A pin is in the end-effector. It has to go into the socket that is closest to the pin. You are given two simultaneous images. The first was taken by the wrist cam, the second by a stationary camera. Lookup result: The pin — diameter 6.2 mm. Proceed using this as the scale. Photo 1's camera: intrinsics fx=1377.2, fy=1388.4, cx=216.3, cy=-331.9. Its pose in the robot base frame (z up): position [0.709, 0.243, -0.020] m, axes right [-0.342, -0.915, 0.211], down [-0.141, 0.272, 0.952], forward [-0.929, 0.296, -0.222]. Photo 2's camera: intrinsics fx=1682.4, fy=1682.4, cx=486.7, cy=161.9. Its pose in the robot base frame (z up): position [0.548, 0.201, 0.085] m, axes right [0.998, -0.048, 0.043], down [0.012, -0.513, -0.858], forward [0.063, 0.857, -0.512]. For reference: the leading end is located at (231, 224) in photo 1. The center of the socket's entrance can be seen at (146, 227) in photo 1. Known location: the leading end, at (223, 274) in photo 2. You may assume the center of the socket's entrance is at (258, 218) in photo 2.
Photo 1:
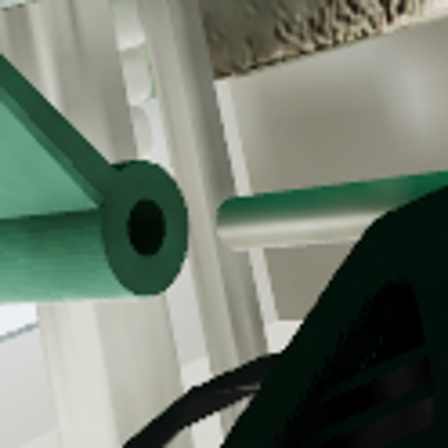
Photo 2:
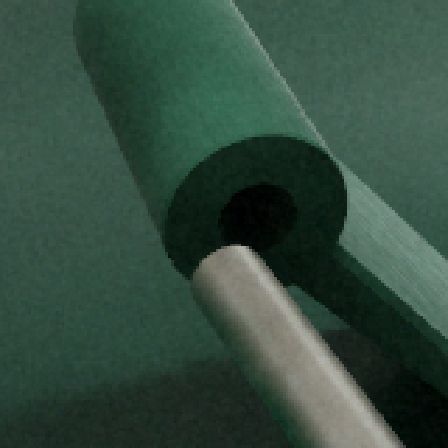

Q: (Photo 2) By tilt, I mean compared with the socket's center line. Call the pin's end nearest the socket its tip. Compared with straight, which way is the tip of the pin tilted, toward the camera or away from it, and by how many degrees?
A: Toward the camera, 4.7°

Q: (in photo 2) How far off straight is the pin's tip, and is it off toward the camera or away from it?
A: 4.7°, toward the camera

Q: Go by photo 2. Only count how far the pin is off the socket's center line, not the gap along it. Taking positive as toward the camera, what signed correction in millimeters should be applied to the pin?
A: -3.4 mm

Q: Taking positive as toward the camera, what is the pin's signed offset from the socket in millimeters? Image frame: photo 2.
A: +3.4 mm

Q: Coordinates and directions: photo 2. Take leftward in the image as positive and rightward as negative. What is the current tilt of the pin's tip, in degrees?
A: 6.4°
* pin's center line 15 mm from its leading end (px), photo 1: (313, 215)
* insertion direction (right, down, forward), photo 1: [-0.74, 0.30, 0.59]
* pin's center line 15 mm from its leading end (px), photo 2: (304, 385)
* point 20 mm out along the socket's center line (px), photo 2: (331, 353)
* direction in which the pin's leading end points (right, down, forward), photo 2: [-0.50, -0.49, 0.71]
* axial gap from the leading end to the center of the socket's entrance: 0.0094 m
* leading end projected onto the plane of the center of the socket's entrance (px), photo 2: (194, 214)
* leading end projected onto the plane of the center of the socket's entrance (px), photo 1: (177, 228)
